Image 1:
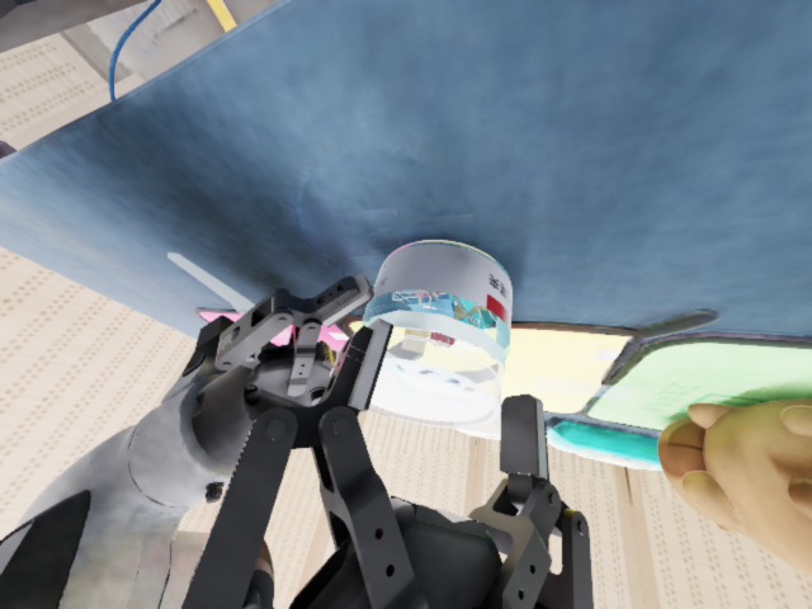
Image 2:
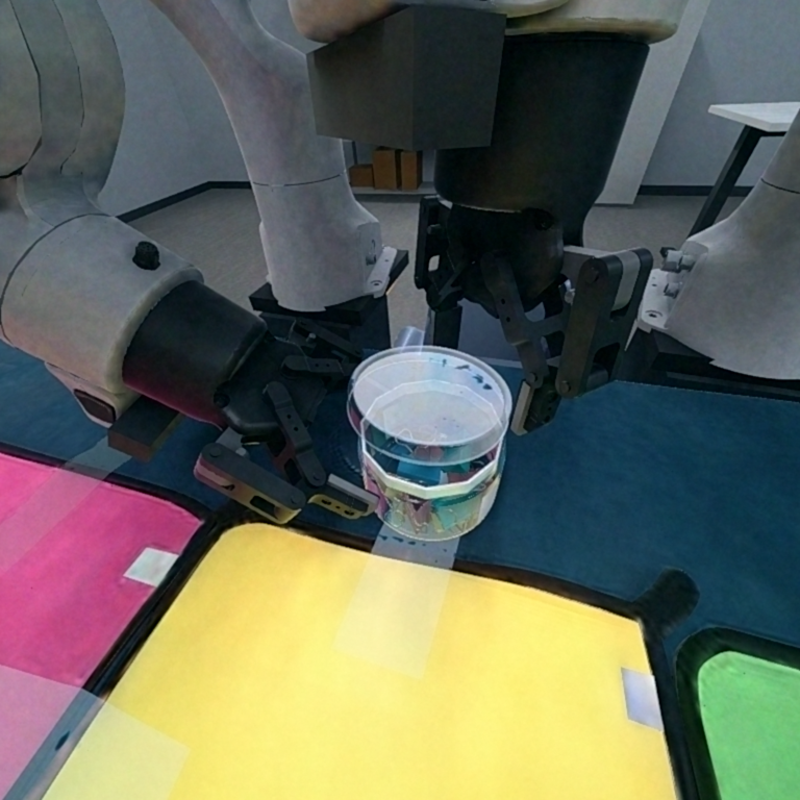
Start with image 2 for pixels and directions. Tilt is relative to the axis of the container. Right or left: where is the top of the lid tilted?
right

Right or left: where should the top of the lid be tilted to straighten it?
left

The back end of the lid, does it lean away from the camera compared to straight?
Yes

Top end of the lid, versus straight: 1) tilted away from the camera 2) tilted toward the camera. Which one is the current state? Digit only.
1

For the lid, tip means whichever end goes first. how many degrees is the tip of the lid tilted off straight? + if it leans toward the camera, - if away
+6°

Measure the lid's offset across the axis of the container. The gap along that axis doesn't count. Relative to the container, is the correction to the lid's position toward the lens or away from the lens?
Toward the lens

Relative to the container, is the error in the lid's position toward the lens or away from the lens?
Away from the lens

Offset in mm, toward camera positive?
-6.7 mm

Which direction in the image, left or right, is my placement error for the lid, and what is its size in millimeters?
Left, 3.0 mm

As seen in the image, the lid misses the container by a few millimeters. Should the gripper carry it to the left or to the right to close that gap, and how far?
To the right, 3.0 mm
